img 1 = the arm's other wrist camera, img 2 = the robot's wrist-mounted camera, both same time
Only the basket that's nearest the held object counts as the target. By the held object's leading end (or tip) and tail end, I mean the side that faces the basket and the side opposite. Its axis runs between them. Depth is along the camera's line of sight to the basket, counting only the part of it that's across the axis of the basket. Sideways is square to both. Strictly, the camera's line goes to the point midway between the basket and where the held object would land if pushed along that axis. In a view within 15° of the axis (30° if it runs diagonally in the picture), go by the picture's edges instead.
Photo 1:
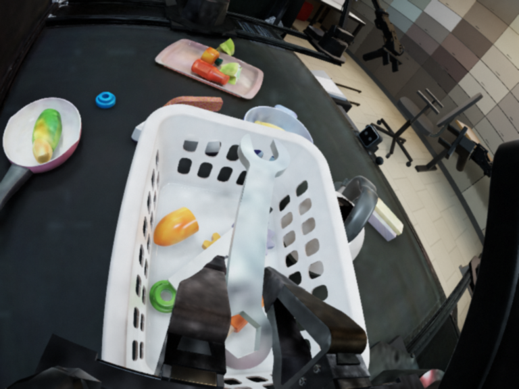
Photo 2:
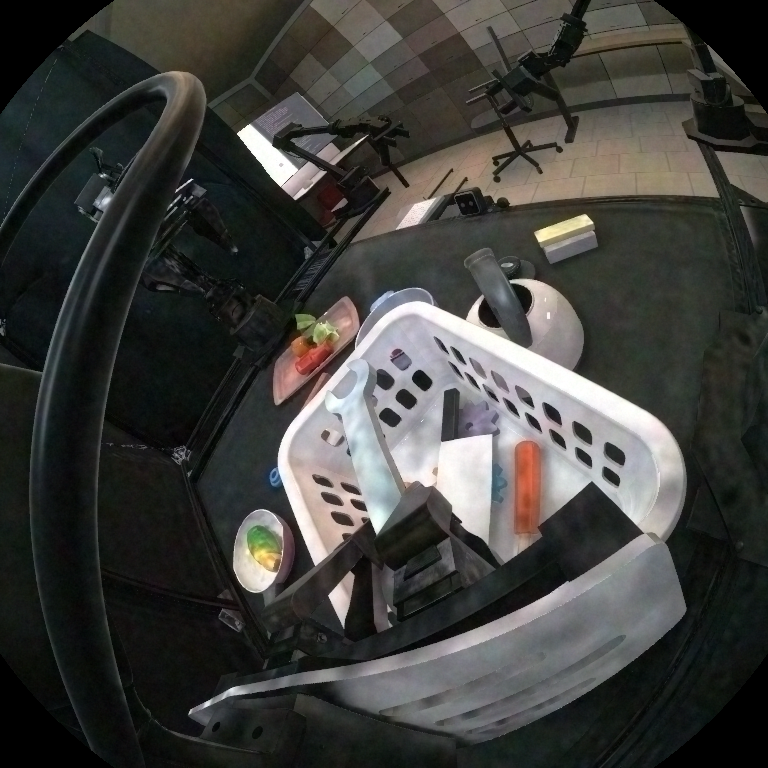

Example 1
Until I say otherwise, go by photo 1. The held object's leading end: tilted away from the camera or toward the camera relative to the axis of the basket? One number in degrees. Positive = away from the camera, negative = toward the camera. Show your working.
Leading end at (254, 228)
10 mm back along its center line: (260, 220)
If it were straight, that would be at (260, 221)
The difference has a component of 0.1 px away from the camera
At about 1.21 px/mm, that's 0.1 / 1.21 = 0.1 mm
Its tail end leans asin(0.1 / 10) = 1° that way, so its leading end points toward the camera
=> -1
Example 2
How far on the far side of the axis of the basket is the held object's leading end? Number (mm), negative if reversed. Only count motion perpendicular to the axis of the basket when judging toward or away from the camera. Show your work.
Photo 1: leading end at (254, 228), basket at (251, 238)
Photo 2: leading end at (383, 460), basket at (411, 462)
Let g be the gap along the axis, d the offset away from photo 1's camera, and s the offset to the right in photo 1
s ≈ -3.5 mm
In photo 1 it looks 6.9 mm out along the axis: 0.54 g + 0.84 d + 0.01 s = 6.9
In photo 2 it looks 8.0 mm across the axis (down is positive): -0.82 d - 0.57 s = 8.0
Solving: g = 24.2 mm, d = -7.3 mm
=> -7.3
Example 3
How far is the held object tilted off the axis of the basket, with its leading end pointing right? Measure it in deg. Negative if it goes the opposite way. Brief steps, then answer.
Leading end at (254, 228)
10 mm back along its center line: (260, 220)
If it were straight, that would be at (260, 221)
The difference has a component of 1.1 px left
At about 1.52 px/mm, that's 1.1 / 1.52 = 0.7 mm
Its tail end leans asin(0.7 / 10) = 4° that way, so its leading end points right
=> +4
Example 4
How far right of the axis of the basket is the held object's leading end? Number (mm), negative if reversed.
-3.5
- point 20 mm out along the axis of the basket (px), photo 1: (262, 227)
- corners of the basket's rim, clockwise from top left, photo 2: (403, 308), (677, 465), (416, 711), (283, 447)
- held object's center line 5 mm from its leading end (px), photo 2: (377, 457)
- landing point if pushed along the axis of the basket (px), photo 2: (406, 473)
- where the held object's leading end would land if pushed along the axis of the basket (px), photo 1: (242, 241)
